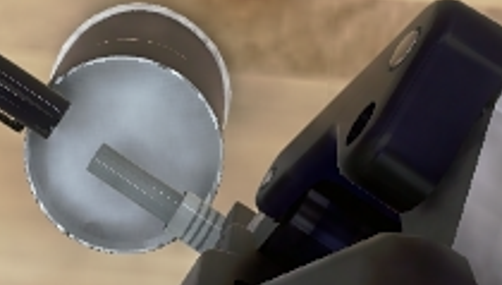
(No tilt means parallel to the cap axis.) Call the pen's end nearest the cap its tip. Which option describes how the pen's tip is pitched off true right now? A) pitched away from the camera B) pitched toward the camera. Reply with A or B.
A

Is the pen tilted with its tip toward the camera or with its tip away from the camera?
It's tilted 9° with its tip away from the camera.

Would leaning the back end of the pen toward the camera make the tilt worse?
Yes

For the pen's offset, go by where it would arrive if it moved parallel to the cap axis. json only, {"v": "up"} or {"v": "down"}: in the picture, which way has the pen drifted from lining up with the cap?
{"v": "down"}
